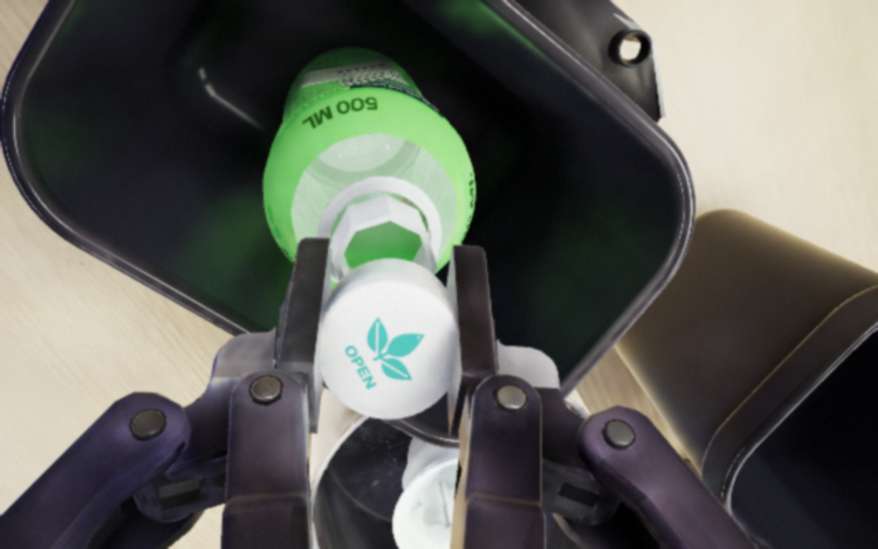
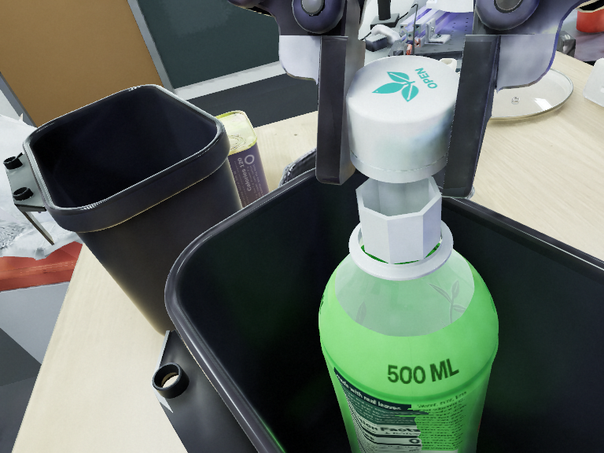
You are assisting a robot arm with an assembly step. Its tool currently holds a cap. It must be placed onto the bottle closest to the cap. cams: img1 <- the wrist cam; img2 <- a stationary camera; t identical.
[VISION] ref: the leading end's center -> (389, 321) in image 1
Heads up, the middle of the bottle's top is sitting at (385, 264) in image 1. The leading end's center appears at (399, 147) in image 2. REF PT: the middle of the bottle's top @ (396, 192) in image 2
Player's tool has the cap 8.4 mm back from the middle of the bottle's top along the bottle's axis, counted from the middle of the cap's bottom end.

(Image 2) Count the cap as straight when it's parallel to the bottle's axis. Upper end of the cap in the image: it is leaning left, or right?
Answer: right
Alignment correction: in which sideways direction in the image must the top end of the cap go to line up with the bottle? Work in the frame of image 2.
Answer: Left
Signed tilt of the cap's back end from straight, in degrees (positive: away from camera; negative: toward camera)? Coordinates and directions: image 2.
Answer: -10°
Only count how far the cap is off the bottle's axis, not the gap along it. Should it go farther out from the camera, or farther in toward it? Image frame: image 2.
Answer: Farther in toward the camera, 10.5 mm.
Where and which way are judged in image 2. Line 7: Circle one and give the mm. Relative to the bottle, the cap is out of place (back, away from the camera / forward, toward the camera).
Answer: Back, away from the camera, 10.5 mm
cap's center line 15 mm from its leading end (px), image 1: (389, 342)
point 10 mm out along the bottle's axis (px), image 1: (389, 281)
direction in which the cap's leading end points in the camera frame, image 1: [-0.07, -0.23, 0.97]
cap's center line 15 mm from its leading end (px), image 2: (400, 104)
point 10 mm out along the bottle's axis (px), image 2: (395, 163)
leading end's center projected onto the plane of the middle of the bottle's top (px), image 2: (400, 171)
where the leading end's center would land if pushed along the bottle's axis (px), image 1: (386, 306)
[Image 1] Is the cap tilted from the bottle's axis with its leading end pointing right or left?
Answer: right
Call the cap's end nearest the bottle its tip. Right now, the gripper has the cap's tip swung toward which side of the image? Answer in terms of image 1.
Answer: Right
